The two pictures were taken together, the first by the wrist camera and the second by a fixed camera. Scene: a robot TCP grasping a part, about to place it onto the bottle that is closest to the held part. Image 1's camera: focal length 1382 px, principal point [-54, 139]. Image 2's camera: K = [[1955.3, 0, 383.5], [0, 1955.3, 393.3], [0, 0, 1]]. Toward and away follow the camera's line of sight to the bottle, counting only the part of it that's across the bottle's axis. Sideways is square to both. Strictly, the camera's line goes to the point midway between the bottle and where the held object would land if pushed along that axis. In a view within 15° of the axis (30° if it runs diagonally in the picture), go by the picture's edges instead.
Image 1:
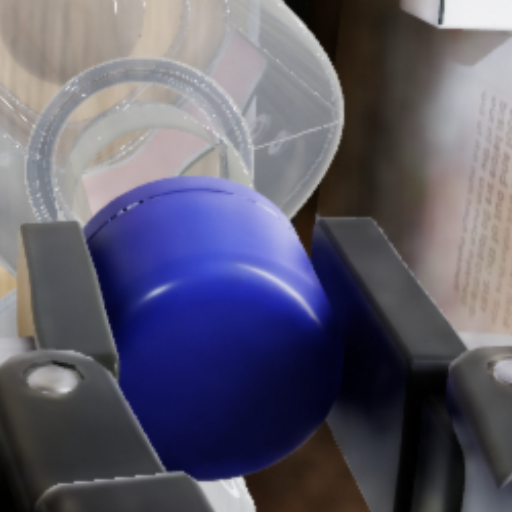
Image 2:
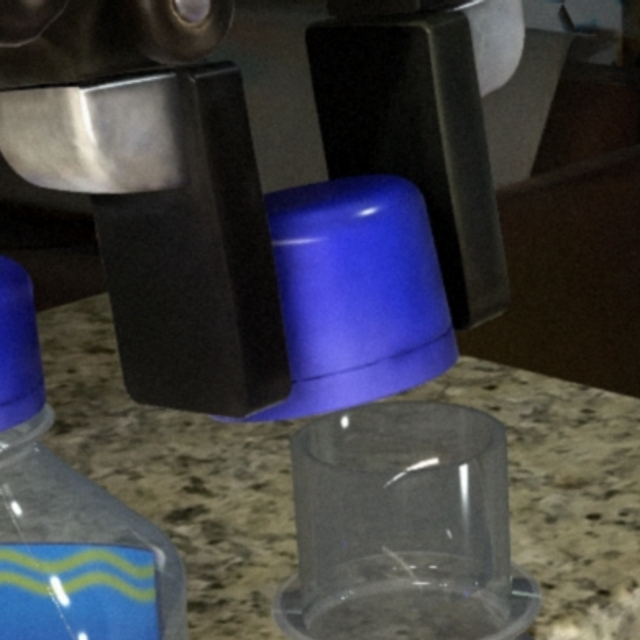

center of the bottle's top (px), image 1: [157, 210]
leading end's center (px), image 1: [182, 283]
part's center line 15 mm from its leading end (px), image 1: [204, 349]
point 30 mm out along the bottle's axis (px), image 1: [192, 289]
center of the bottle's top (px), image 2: [398, 436]
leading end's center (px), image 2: [331, 383]
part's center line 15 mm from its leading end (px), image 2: [304, 259]
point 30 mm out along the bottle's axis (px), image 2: [385, 184]
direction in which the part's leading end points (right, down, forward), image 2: [0.21, 0.96, 0.21]
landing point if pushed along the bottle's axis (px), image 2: [334, 428]
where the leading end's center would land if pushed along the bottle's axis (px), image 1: [176, 269]
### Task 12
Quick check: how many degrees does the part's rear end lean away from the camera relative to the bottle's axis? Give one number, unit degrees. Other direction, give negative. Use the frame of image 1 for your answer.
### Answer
+11
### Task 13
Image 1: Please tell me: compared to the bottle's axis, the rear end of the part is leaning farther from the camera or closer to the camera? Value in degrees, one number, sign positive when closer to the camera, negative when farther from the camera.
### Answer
-11
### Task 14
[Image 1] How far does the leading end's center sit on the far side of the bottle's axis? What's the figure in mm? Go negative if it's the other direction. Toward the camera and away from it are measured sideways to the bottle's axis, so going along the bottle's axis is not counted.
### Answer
+8.4
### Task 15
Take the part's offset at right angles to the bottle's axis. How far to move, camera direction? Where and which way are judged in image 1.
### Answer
8.4 mm toward the camera.
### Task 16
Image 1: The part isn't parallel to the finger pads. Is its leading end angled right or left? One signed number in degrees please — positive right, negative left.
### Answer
0
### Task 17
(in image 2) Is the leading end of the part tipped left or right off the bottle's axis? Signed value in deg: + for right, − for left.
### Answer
+9
